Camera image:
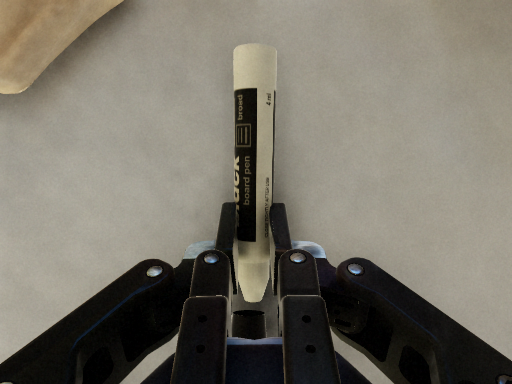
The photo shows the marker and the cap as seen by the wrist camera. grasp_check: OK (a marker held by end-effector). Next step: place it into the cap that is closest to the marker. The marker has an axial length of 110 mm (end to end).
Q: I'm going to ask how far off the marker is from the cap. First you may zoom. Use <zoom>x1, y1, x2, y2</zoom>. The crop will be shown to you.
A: <zoom>170, 150, 340, 320</zoom>
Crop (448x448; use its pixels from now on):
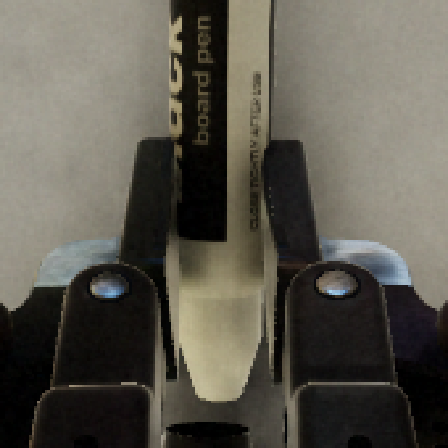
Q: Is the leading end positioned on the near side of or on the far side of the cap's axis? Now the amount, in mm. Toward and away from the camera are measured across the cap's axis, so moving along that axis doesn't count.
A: Unclear from this view: somewhere between 10.0 mm to the near side and 1.0 mm to the far side. A closer look or another angle would help.
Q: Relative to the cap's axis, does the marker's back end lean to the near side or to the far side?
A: Near side
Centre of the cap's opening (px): (207, 431)
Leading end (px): (219, 392)
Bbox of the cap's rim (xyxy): [166, 423, 248, 439]
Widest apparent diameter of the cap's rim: 82 px
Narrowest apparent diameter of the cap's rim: 15 px
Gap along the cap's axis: 6.8 mm
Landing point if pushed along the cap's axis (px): (218, 433)
